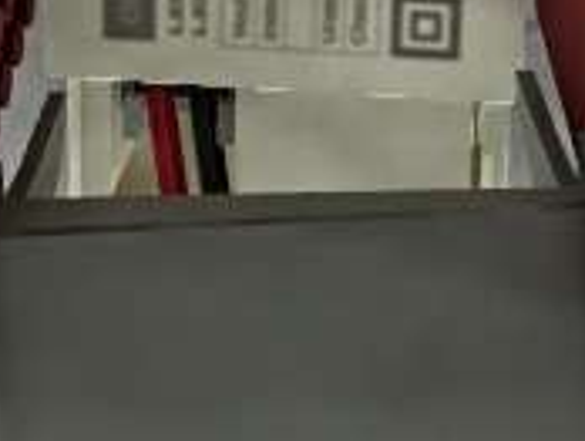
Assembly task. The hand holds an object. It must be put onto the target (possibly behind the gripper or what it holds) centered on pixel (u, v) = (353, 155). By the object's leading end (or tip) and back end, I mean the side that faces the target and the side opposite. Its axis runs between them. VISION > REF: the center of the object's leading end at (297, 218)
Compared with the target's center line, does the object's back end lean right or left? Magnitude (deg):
Right, 5°

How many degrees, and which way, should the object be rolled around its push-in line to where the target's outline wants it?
3° clockwise.

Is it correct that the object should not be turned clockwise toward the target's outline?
No

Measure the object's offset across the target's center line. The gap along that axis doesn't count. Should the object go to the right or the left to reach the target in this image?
The right

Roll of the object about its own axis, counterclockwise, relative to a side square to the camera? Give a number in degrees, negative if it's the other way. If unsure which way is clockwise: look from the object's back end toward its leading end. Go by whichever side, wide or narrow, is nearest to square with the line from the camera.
3
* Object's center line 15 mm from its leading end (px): (296, 366)
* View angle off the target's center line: 30°
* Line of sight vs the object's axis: 33°

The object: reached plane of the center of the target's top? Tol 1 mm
No
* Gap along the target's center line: 10.1 mm
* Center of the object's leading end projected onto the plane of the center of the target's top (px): (309, 147)
